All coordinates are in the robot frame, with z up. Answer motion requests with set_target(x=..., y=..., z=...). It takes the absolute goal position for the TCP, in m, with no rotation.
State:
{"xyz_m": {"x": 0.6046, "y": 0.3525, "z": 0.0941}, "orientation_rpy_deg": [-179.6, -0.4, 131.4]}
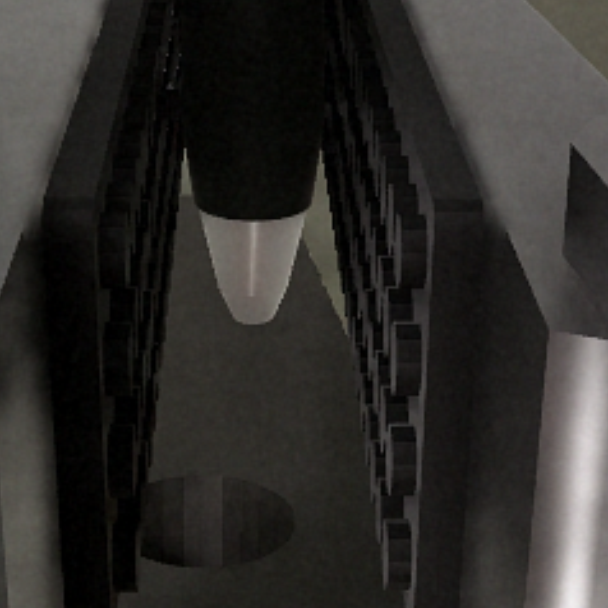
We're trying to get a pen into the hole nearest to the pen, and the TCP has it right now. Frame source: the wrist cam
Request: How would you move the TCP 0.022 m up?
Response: set_target(x=0.6046, y=0.3525, z=0.1161)
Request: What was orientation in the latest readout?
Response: [-179.6, -0.4, 131.4]
